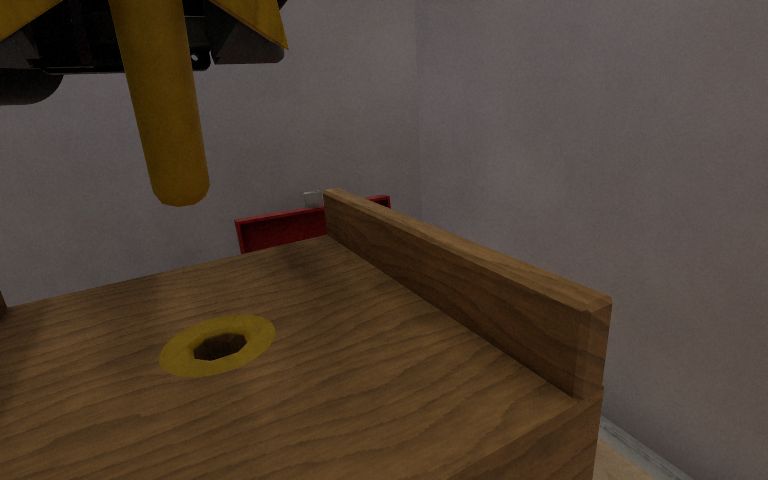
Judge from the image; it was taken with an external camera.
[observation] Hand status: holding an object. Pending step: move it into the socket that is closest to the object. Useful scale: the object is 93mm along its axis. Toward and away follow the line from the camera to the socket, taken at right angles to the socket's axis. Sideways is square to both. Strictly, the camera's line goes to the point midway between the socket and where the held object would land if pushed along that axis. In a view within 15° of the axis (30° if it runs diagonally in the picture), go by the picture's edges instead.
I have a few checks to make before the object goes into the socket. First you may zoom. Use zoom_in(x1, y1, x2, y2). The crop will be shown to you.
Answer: zoom_in(0, 0, 460, 460)
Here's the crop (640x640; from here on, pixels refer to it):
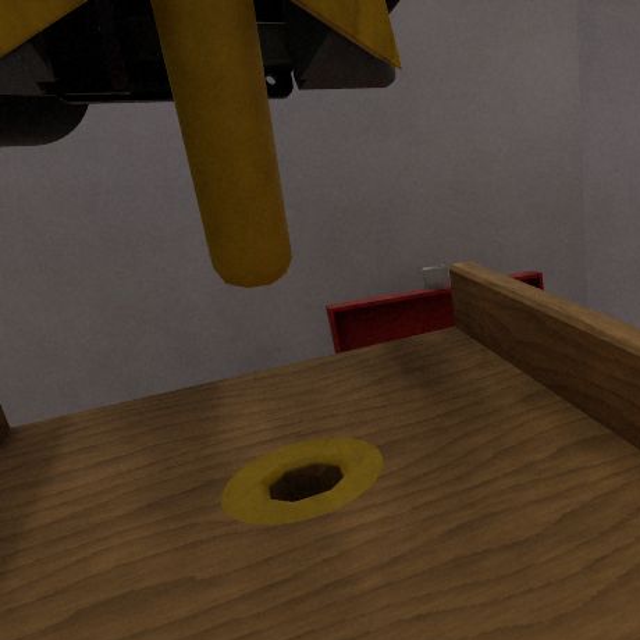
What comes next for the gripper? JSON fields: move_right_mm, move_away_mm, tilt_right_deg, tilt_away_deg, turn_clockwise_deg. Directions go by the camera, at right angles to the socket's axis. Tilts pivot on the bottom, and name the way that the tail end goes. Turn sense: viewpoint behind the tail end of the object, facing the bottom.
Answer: {"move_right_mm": 0.6, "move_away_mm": -2.6, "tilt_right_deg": -2, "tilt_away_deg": 15, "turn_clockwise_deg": 0}
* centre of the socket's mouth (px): (305, 476)
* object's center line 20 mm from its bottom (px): (227, 131)
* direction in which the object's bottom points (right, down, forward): [-0.08, 0.84, 0.53]
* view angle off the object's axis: 64°
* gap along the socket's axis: 31.9 mm
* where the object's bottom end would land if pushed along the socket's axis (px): (299, 469)
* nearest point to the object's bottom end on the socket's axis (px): (260, 278)
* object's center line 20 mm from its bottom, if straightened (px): (221, 127)
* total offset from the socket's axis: 2.7 mm
